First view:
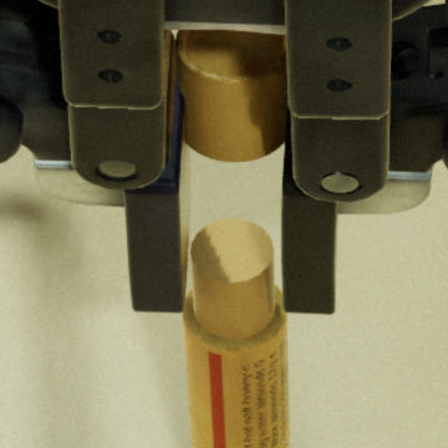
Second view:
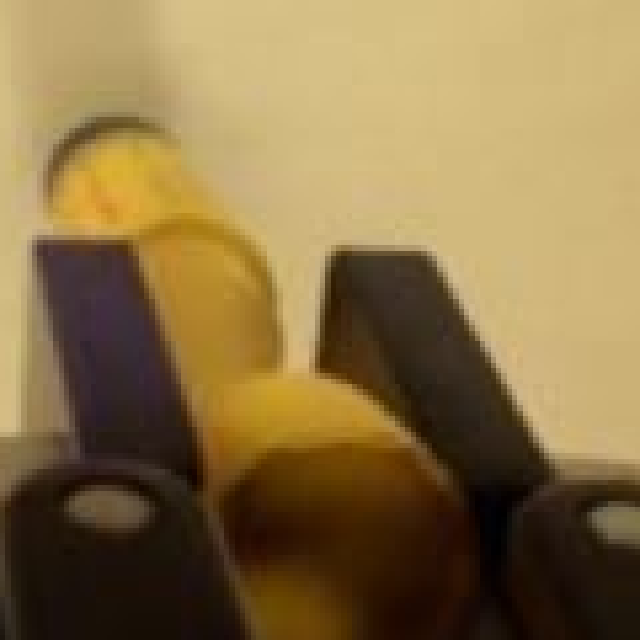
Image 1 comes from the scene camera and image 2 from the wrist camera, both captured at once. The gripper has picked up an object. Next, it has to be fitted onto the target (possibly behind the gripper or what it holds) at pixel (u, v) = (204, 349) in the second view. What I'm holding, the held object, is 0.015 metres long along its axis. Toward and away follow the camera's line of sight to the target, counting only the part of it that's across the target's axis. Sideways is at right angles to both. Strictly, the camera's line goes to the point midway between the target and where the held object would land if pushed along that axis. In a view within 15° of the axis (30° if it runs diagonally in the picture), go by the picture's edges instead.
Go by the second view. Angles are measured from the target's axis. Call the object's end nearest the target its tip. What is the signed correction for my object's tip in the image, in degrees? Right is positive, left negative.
3°

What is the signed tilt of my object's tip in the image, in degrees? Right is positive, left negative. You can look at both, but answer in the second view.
-3°

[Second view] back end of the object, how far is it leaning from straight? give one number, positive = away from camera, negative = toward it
-2°

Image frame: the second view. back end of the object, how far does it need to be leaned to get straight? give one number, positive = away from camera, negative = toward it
+2°

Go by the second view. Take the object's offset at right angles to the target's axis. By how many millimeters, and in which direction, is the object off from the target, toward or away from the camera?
2 mm away from the camera

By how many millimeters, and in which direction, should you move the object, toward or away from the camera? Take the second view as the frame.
2 mm toward the camera

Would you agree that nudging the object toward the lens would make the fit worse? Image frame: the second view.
No
